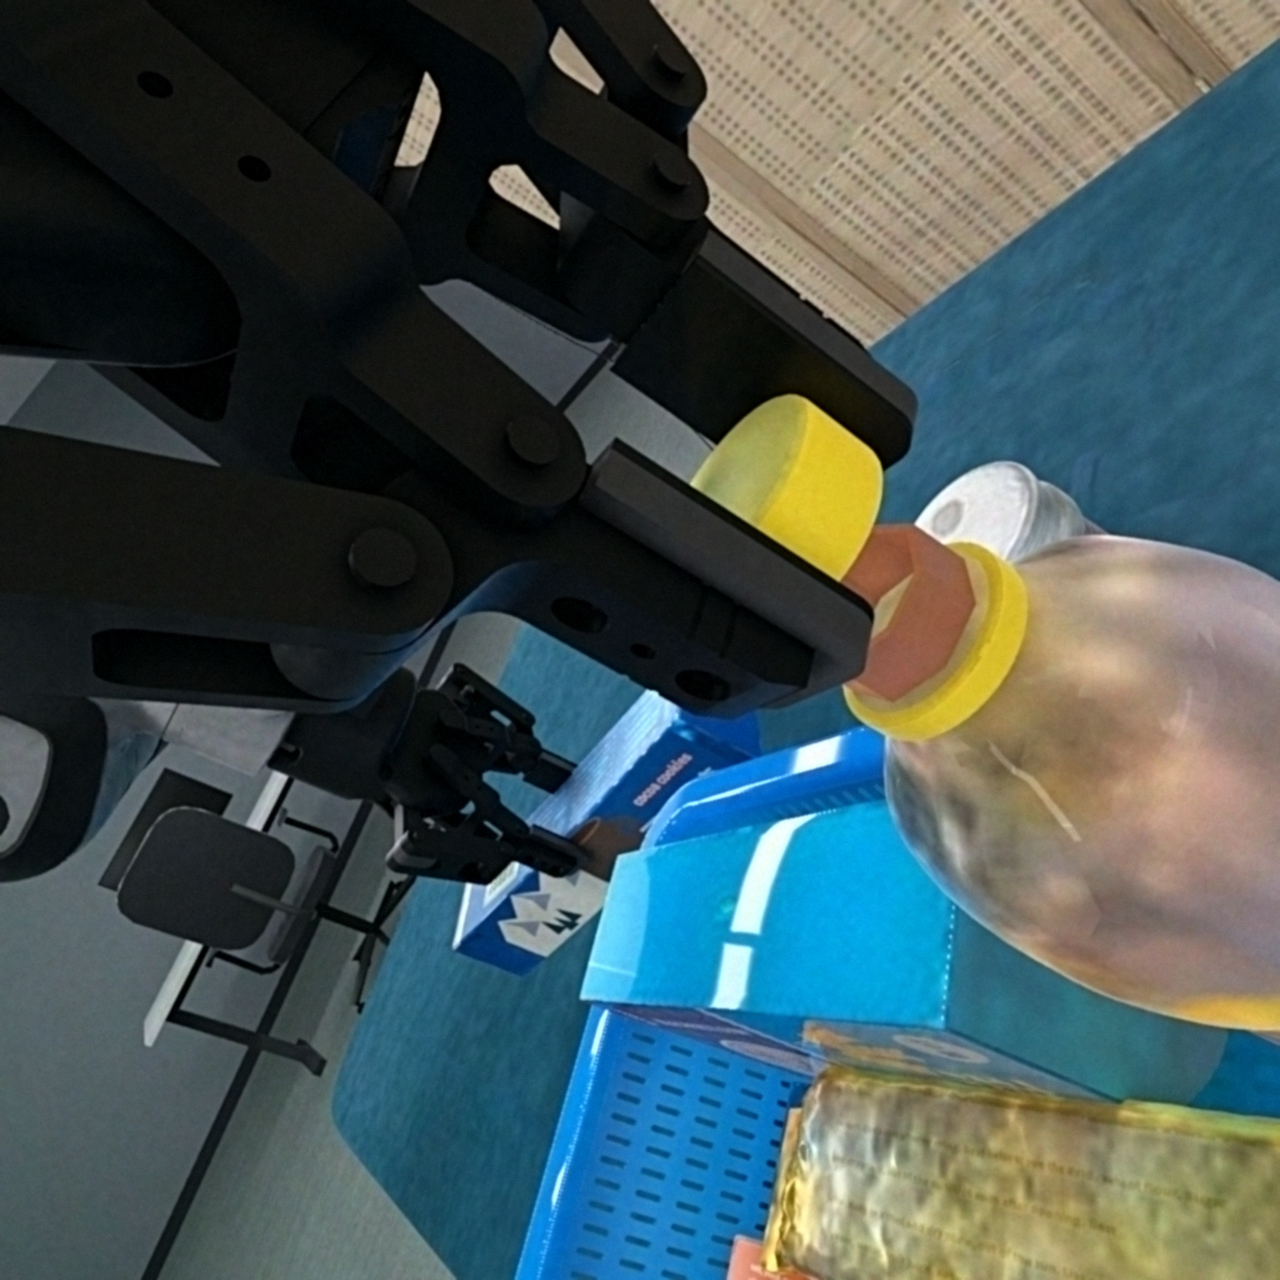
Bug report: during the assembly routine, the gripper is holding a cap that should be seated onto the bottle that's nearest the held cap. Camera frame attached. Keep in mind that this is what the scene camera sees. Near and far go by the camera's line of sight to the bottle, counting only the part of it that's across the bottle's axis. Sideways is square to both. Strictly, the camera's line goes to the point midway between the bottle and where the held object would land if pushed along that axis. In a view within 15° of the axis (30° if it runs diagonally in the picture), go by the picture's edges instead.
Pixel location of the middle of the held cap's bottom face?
x=804, y=545

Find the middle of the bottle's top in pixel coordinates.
x=857, y=594

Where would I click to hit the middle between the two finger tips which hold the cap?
x=808, y=531

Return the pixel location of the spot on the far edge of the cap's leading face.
x=767, y=523

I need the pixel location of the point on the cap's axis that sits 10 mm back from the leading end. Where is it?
x=746, y=505

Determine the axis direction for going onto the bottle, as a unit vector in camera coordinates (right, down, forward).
[0.82, 0.45, 0.34]

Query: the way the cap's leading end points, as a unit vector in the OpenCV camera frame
[0.81, 0.48, 0.34]

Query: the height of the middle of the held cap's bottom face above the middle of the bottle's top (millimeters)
12.0

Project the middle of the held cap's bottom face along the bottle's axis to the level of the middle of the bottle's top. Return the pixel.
x=870, y=588

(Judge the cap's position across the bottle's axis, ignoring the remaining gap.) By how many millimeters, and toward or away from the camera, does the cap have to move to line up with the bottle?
2.0 mm away from the camera.

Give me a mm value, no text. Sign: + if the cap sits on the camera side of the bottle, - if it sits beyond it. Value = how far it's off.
2.0

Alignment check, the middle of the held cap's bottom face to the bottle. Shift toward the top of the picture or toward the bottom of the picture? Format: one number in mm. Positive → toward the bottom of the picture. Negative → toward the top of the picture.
1.7

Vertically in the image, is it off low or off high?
High

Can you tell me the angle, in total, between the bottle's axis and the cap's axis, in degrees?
2
